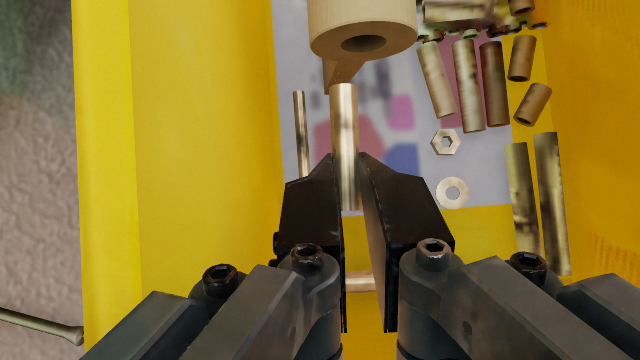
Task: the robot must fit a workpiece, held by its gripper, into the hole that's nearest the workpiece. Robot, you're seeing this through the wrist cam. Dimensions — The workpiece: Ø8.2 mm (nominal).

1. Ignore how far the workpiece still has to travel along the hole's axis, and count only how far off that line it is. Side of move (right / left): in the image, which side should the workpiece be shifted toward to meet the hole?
Right
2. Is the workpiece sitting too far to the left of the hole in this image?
Yes
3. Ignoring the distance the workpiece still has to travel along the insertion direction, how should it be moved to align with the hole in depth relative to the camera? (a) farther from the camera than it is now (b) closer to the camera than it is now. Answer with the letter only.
b
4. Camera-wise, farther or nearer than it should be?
Farther
